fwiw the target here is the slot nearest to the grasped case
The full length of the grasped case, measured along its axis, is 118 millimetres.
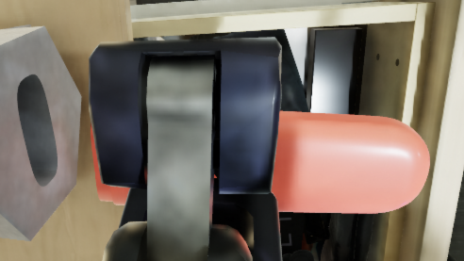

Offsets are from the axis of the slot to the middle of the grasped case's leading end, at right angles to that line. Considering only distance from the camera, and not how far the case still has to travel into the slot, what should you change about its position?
Move it closer to the camera
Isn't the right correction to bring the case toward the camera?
Yes
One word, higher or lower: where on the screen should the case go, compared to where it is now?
higher
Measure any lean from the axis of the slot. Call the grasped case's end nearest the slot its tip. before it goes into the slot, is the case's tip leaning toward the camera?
yes
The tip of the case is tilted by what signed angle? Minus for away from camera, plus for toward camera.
+6.4°
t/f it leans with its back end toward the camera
false
